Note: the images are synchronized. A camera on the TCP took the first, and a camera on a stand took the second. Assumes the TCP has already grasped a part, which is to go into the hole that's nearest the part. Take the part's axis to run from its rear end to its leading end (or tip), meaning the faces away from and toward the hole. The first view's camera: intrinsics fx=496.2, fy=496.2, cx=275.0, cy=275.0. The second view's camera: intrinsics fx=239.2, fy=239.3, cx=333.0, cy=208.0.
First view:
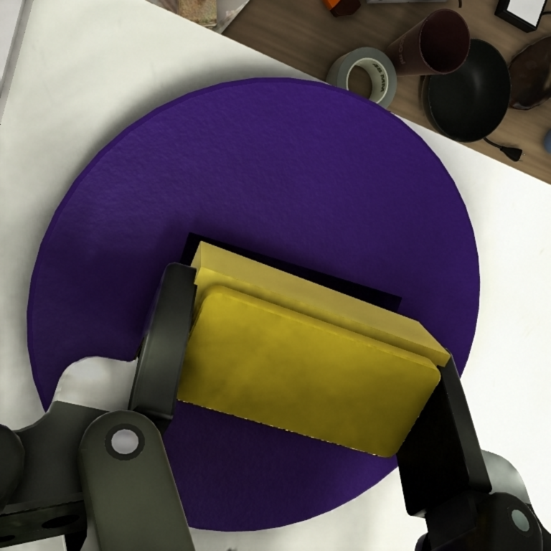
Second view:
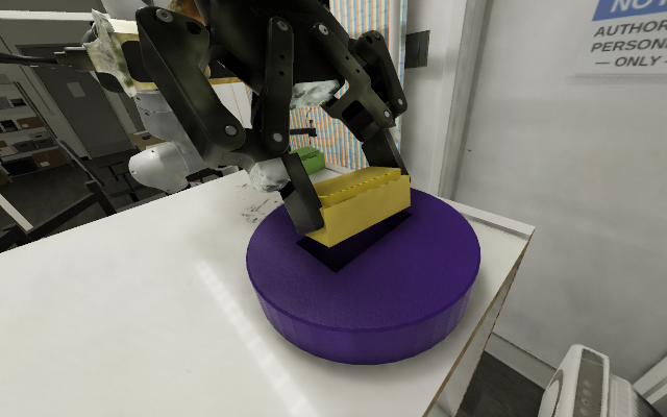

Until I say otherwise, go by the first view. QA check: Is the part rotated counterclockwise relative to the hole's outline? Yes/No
No
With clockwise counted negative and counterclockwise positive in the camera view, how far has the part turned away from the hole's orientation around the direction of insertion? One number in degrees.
-3°
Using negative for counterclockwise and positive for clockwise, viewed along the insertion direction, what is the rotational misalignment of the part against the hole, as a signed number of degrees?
+3°
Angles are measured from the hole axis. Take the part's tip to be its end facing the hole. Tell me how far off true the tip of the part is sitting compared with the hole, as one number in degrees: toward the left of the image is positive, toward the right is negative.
-9°
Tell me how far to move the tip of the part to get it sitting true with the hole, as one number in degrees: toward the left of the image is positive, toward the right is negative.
9°
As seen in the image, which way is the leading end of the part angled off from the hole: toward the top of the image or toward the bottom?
top
